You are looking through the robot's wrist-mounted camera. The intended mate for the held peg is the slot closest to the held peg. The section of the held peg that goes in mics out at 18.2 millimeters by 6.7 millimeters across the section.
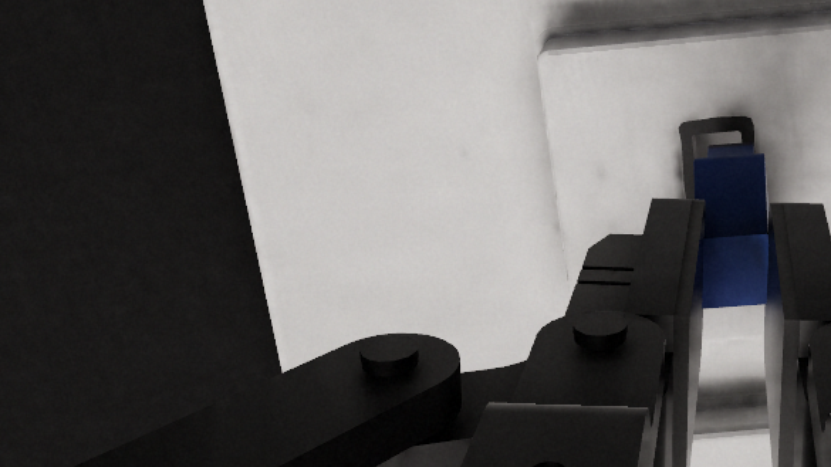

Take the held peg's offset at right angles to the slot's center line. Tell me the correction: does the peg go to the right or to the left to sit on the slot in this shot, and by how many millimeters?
To the left, 2.1 millimeters
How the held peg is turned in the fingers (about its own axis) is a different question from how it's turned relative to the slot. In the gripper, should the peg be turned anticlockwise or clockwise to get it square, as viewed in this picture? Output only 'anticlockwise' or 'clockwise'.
clockwise
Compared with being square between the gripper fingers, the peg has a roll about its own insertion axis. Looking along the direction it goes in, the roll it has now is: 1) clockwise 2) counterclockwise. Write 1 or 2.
2
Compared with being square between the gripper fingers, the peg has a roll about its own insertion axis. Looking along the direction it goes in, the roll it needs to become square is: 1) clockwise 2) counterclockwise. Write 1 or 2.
1
